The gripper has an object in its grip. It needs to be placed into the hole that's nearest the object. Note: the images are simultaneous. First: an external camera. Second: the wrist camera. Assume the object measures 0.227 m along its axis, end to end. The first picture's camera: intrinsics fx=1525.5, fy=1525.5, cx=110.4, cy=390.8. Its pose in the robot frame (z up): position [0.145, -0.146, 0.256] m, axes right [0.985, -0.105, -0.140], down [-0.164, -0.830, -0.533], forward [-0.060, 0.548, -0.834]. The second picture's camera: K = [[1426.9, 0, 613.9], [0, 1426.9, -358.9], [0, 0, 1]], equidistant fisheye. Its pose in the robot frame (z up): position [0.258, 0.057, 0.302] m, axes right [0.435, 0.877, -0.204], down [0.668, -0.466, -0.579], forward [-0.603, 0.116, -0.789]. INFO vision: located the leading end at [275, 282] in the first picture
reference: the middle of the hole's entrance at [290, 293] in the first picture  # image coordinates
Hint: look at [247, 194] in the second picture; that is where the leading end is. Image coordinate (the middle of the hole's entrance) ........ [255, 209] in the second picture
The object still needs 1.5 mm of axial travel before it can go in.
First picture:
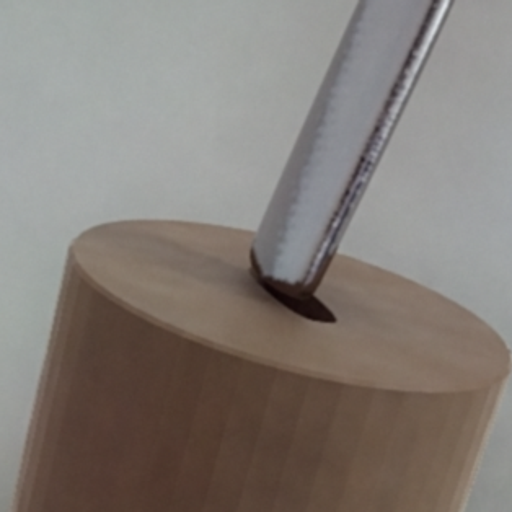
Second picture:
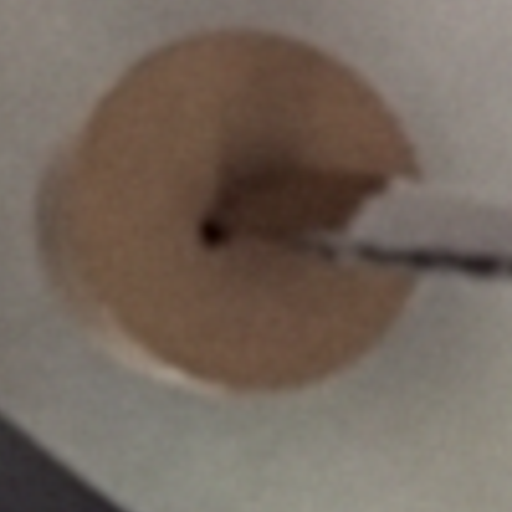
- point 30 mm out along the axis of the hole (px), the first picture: [348, 88]
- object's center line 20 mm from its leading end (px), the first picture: [335, 152]
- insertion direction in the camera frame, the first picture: [-0.22, 0.91, 0.35]
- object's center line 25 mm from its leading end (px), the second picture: [301, 205]
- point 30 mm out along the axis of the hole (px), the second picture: [307, 195]
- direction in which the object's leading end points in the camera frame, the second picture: [-0.57, 0.27, 0.78]
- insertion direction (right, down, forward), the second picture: [-0.49, 0.43, 0.76]
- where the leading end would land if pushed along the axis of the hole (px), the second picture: [244, 195]
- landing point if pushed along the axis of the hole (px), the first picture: [273, 292]
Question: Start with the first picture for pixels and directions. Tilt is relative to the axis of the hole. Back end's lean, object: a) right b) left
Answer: a
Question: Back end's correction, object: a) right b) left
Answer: b
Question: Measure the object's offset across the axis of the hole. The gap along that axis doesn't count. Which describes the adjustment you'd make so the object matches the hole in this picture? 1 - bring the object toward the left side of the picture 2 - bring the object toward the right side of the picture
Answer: 2
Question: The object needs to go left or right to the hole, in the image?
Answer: Right
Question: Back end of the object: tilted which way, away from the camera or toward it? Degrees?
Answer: Away from the camera, 5°
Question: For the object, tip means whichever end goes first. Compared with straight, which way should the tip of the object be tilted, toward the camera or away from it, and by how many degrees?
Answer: Away from the camera, 5°
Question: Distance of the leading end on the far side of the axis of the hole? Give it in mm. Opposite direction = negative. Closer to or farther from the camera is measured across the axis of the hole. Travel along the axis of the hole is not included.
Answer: -1.8
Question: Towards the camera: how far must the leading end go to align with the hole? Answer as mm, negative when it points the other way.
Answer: -1.8
